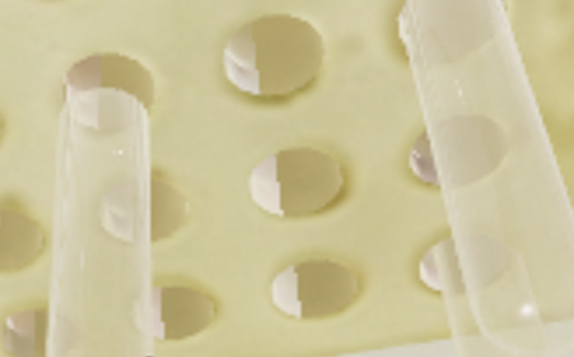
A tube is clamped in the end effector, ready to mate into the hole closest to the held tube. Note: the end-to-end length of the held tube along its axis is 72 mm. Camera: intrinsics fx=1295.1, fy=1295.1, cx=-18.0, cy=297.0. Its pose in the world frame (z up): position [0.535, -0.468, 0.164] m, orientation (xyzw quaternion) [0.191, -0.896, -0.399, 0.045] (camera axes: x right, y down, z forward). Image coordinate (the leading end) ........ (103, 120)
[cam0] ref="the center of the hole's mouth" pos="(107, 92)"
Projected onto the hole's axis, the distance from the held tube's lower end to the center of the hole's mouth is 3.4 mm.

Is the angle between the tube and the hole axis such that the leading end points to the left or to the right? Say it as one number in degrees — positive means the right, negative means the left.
0
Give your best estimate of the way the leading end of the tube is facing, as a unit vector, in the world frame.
[0.00, -0.01, -1.00]
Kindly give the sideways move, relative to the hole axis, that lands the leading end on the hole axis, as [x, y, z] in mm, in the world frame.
[0.5, -1.9, 0.0]
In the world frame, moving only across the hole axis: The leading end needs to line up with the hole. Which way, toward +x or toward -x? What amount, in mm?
+x, 0.5 mm
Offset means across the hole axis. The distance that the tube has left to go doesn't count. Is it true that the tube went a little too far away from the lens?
Yes
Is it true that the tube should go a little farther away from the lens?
No
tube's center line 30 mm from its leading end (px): (100, 294)
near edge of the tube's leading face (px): (104, 85)
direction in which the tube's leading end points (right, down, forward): [0.07, -0.74, 0.67]
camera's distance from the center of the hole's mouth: 16.8 cm
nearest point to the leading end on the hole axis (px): (107, 108)
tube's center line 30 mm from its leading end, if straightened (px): (101, 293)
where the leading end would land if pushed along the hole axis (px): (104, 104)
